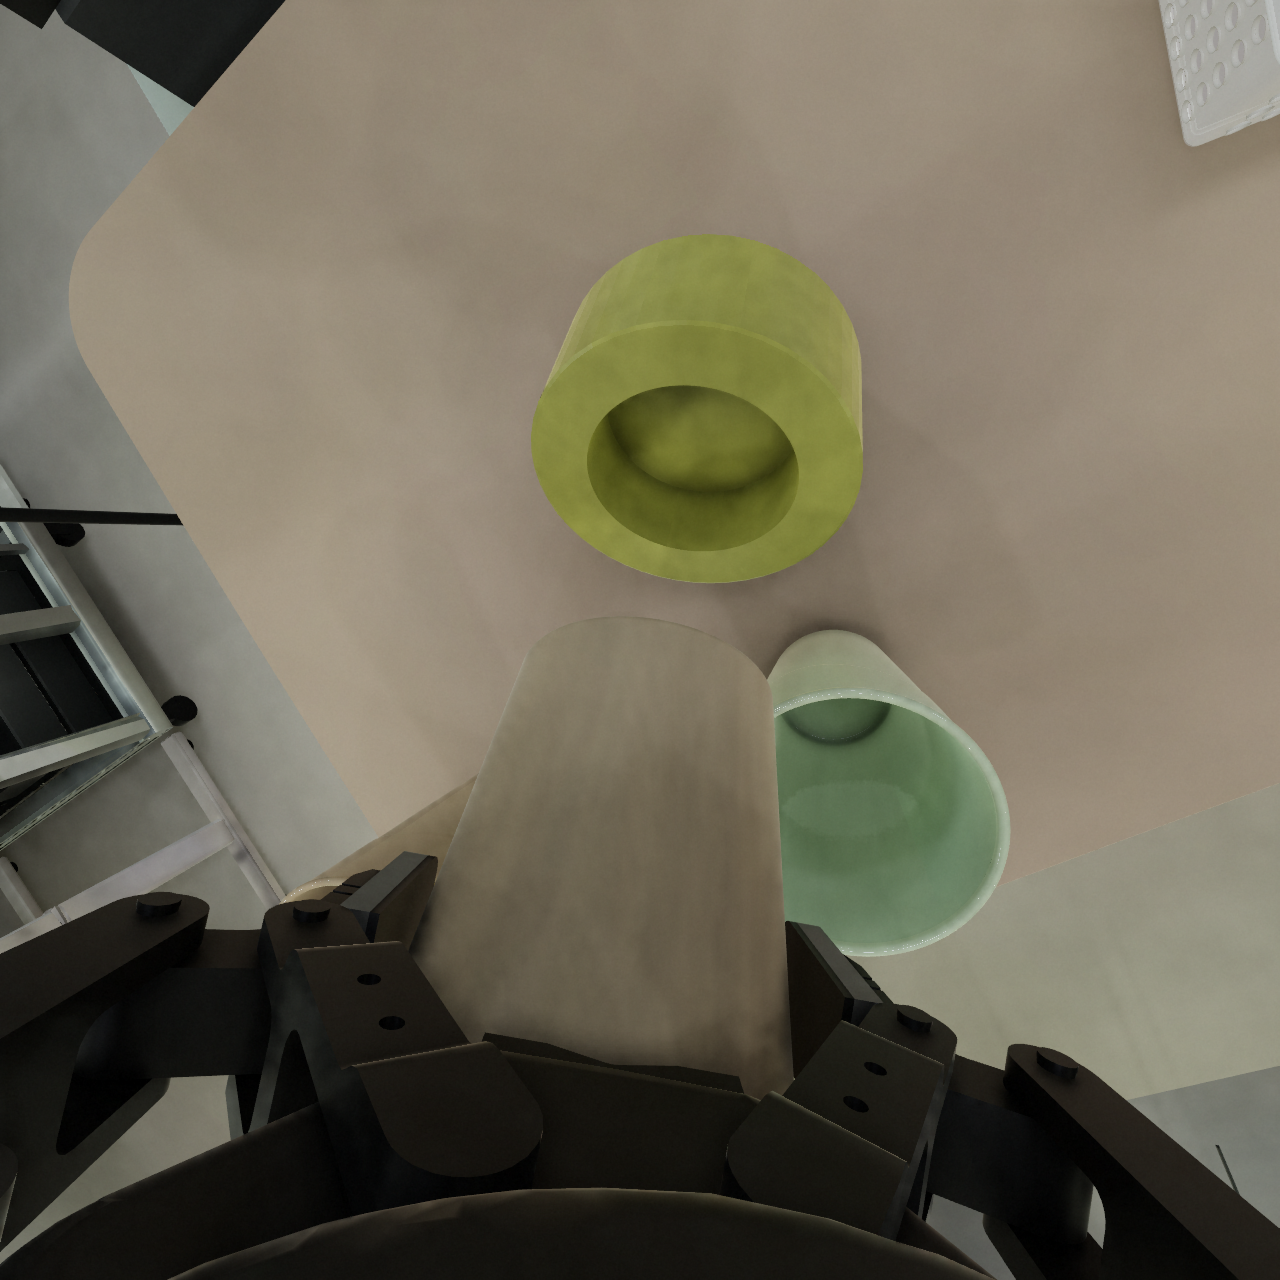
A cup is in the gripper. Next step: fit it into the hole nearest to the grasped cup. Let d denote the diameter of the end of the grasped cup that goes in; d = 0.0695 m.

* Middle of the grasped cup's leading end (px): (646, 690)
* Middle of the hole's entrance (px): (690, 479)
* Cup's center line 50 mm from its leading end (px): (613, 886)
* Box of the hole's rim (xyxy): [587, 385, 798, 551]
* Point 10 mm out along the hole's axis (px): (686, 498)
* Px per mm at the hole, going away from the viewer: 2.1
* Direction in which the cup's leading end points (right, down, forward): [0.14, -0.80, 0.58]
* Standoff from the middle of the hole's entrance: 94.7 mm
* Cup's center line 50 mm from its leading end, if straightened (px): (606, 887)

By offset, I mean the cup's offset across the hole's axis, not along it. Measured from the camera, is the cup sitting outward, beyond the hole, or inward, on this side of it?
Inward

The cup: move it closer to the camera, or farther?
Farther

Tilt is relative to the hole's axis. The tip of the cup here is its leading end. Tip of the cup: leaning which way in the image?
Left

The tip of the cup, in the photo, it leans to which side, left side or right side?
left

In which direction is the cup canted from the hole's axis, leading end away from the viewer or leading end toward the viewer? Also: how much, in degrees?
Away, 2°
